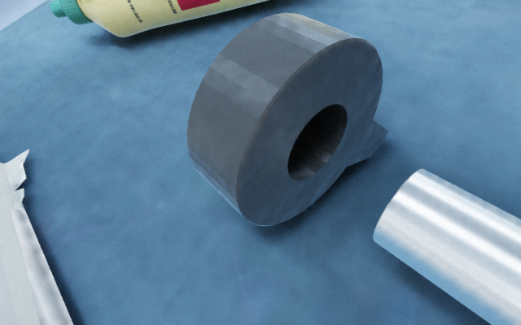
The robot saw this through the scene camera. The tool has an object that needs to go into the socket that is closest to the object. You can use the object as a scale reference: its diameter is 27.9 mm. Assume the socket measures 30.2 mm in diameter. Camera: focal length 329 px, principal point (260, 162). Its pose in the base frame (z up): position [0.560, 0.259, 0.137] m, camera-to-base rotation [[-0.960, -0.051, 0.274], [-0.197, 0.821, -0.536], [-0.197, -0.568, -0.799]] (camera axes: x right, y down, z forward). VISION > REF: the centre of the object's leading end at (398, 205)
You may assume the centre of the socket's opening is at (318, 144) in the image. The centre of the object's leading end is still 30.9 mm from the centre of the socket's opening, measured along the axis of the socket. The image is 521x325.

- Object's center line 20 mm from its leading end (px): (461, 244)
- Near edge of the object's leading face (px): (389, 200)
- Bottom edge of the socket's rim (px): (294, 179)
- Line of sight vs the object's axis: 79°
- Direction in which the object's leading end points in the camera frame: [-0.67, -0.48, 0.56]
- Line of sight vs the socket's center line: 64°
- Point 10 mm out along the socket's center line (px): (341, 159)
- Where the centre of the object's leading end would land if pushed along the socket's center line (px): (325, 156)
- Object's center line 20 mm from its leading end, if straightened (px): (459, 246)

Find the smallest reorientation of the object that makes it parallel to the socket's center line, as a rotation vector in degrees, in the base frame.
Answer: [-1, -2, -2]

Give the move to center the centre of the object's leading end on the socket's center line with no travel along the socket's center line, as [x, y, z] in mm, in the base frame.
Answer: [1.7, 2.3, 10.6]

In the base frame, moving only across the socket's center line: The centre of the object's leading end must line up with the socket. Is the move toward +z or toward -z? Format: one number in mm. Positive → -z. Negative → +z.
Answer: -10.6

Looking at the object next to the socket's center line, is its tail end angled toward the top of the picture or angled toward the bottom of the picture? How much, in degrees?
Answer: Up, 2°

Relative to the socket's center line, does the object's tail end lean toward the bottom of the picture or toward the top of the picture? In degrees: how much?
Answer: Up, 2°

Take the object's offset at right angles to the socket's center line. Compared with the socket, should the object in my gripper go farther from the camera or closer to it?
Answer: It should go closer to the camera.

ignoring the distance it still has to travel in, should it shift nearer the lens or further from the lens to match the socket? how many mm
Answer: nearer the lens, 10.7 mm

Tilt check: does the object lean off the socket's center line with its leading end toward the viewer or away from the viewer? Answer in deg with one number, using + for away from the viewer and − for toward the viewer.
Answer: 1

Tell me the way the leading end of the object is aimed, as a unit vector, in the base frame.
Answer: [0.82, -0.56, -0.04]
